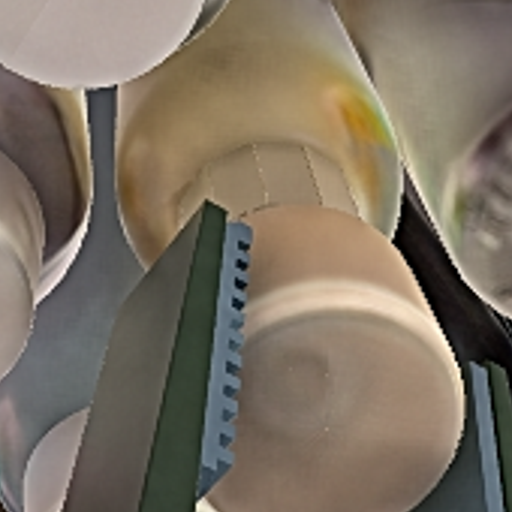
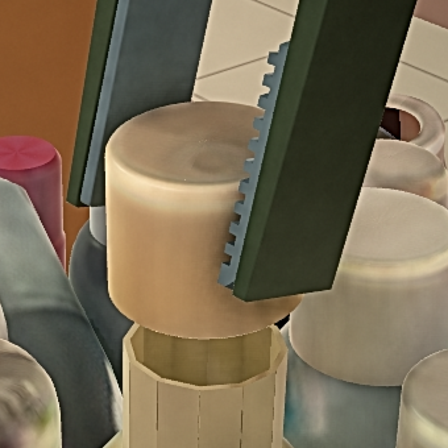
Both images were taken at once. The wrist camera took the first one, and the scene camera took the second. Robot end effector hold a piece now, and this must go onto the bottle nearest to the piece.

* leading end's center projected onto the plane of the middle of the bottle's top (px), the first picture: (282, 279)
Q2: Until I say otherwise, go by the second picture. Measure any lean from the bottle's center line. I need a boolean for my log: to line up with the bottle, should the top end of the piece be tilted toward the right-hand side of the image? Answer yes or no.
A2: yes
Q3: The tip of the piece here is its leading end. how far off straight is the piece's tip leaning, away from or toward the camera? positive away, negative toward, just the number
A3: +2°
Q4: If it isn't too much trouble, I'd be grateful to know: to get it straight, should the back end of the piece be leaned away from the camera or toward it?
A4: Away
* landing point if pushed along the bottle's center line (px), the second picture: (204, 352)
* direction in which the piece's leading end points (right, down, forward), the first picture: [-0.18, -0.43, 0.88]
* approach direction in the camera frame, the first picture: [-0.14, -0.47, 0.87]
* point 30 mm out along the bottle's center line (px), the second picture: (209, 216)
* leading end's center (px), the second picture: (206, 284)
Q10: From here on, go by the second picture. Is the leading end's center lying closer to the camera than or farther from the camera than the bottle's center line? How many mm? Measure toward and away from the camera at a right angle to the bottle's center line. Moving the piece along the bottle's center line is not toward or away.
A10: closer, 3 mm
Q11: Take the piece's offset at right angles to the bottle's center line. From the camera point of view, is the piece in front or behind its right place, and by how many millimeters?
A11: In front, 3 mm
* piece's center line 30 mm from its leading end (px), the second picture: (204, 152)
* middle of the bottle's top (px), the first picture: (285, 297)
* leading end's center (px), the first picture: (292, 325)
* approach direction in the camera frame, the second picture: [0.02, 0.88, 0.47]
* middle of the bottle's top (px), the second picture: (205, 344)
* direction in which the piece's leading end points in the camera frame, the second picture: [0.07, 0.87, 0.49]
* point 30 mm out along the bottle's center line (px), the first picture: (307, 389)
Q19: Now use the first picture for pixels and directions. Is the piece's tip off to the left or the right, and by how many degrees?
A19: The left, 3°
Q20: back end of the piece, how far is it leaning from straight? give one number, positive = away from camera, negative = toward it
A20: -2°
